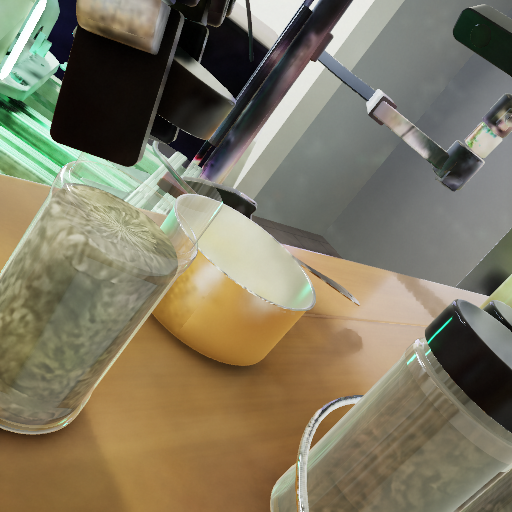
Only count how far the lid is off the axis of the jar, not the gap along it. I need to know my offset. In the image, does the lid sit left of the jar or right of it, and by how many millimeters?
Left of it, 15.6 mm
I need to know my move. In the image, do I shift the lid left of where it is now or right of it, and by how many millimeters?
Right of it, 15.6 mm
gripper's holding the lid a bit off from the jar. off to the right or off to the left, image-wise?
to the left
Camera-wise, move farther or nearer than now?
Nearer
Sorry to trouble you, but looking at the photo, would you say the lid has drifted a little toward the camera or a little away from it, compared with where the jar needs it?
away
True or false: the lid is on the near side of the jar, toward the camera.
False
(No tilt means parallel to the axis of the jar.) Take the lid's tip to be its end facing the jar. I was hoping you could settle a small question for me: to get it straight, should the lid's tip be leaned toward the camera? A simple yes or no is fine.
No
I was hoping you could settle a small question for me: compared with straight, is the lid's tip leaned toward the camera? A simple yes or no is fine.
Yes
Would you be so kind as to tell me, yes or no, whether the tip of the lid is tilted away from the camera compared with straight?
No
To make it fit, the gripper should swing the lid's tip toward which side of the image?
Right
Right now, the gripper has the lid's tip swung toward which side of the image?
Left
